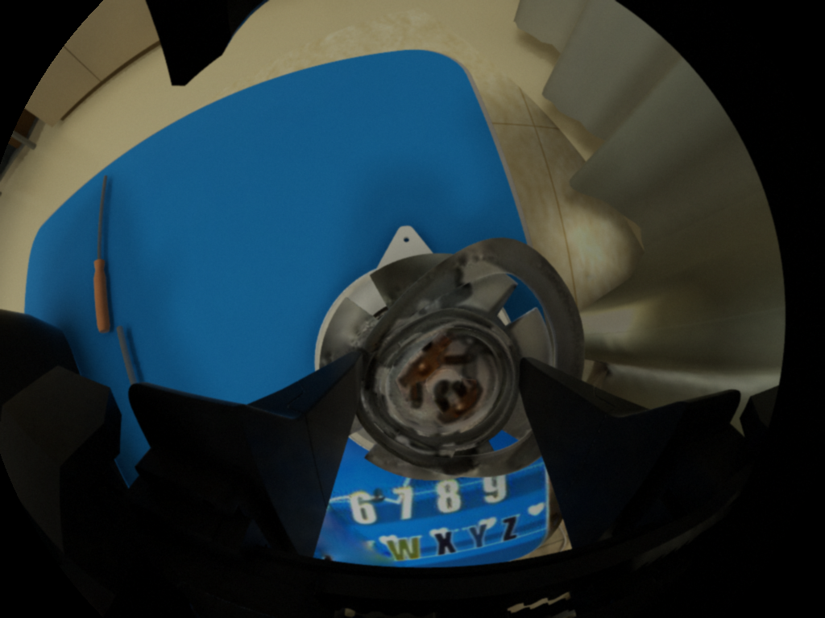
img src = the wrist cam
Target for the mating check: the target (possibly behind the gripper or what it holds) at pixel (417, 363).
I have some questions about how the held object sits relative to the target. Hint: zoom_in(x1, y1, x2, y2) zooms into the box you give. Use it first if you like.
zoom_in(280, 198, 700, 618)
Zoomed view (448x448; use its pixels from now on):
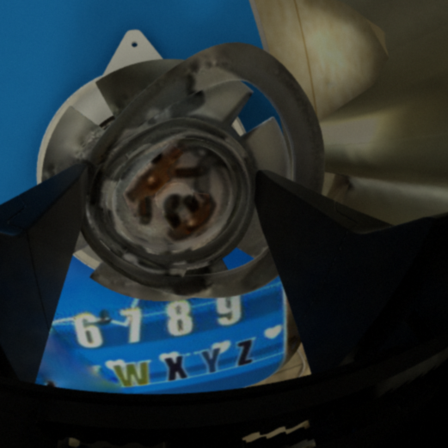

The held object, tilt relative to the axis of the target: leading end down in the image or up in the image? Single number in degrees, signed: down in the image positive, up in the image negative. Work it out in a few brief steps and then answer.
Leading end at (170, 189)
10 mm back along its center line: (172, 196)
If it were straight, that would be at (172, 193)
The difference has a component of 3.6 px down in the image
At about 2.76 px/mm, that's 3.6 / 2.76 = 1.3 mm
Its rear end leans asin(1.3 / 10) = 7° that way, so its leading end points up in the image
Answer: -7

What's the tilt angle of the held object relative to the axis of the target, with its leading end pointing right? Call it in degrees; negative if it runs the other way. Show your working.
Leading end at (170, 189)
10 mm back along its center line: (172, 196)
If it were straight, that would be at (172, 193)
The difference has a component of 0.2 px right
At about 2.8 px/mm, that's 0.2 / 2.8 = 0.1 mm
Its rear end leans asin(0.1 / 10) = 1° that way, so its leading end points left
Answer: -1

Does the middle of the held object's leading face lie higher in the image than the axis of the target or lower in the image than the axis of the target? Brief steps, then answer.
Leading end at (170, 189), target at (146, 176)
Gap along the axis ≈ 27.8 mm
Pushed straight on, it lands at (164, 183)
Its miss has a component of 6.2 px down in the image
Scale that way ≈ 2.1 px/mm
Offset = 6.2 / 2.1 = 3.0 mm
Answer: lower

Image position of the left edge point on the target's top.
(35, 174)

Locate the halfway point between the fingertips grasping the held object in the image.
(167, 182)

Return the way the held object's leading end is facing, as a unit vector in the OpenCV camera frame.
[-0.01, -0.02, 1.00]

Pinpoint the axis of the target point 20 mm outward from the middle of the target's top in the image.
(147, 180)
